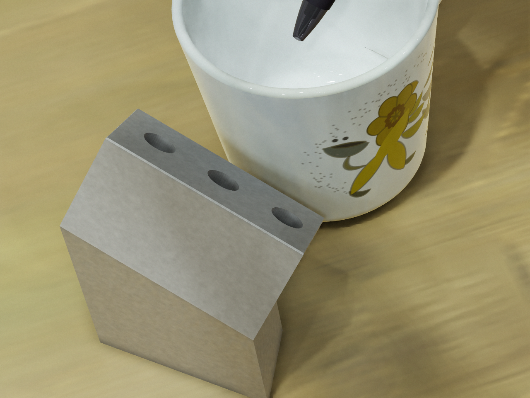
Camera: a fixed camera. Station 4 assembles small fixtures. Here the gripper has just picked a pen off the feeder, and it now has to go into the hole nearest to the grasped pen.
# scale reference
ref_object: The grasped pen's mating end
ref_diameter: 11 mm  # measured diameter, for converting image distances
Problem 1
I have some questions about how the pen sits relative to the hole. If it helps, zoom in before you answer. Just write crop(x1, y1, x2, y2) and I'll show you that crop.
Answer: crop(120, 0, 440, 320)
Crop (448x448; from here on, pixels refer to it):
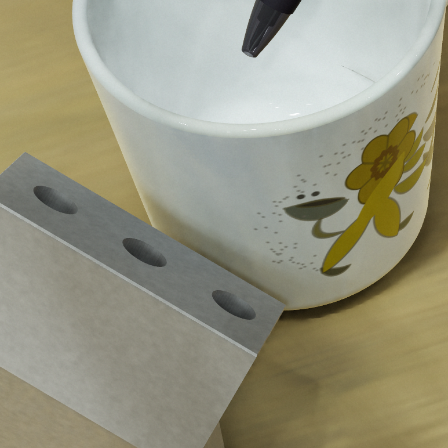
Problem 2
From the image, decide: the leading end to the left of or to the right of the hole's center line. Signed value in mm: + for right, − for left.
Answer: -1.4
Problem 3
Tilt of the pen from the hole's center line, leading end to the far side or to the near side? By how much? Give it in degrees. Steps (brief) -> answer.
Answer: If it were straight, the pen would be seen about 73° from end-on
It's seen about 73° from end-on
Its tail end leans 73 - 73 = 0°
Answer: 0°
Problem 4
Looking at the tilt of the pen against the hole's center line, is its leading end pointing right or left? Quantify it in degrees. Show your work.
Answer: Leading end at [248, 54]
10 mm back along its center line: [267, 18]
If it were straight, that would be at [268, 18]
The difference has a component of 1.0 px left
At about 4.25 px/mm, that's 1.0 / 4.25 = 0.2 mm
Its tail end leans asin(0.2 / 10) = 1° that way, so its leading end points right
Answer: 1° right
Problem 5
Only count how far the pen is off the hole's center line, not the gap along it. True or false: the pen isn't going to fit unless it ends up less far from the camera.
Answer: True
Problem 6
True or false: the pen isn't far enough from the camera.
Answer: False
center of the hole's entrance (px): [144, 252]
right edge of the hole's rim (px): [166, 264]
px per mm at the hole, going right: 4.1
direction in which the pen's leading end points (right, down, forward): [-0.44, 0.82, 0.38]
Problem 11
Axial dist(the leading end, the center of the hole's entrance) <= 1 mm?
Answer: no
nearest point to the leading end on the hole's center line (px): [251, 60]
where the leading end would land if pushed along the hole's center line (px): [142, 245]
